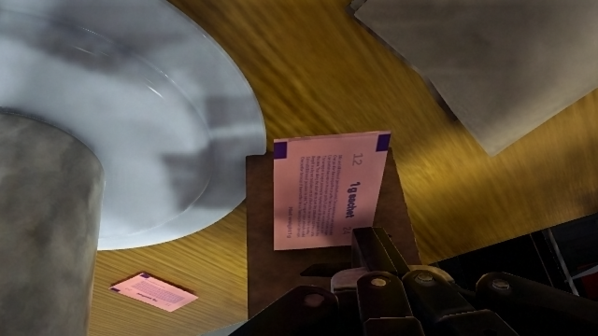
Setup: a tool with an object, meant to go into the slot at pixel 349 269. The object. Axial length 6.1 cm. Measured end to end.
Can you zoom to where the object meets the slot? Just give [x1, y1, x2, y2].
[230, 76, 490, 336]
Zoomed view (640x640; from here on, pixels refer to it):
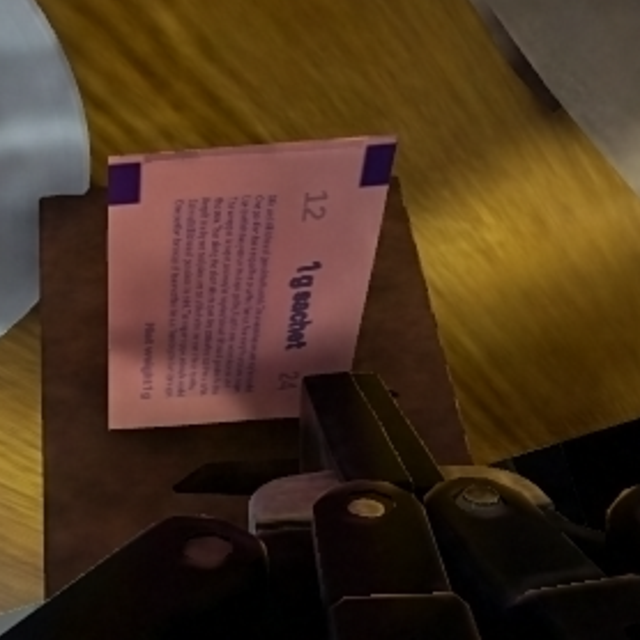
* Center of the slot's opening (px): (295, 476)
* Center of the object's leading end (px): (226, 421)
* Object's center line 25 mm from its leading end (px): (236, 328)
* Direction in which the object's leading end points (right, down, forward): [-0.02, 0.63, 0.77]
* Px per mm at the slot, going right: 6.5
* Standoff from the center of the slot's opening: 10.2 mm
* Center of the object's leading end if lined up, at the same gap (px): (304, 447)
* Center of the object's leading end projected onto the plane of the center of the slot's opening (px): (221, 451)
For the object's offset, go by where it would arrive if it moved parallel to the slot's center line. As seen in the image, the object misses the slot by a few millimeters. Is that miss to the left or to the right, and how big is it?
To the left, 12.2 mm
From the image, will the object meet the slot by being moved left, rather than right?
No
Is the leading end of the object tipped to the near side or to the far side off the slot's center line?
Near side
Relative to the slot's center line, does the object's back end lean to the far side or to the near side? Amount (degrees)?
1.8° to the far side
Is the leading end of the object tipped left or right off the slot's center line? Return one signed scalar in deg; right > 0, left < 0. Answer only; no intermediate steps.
1.7
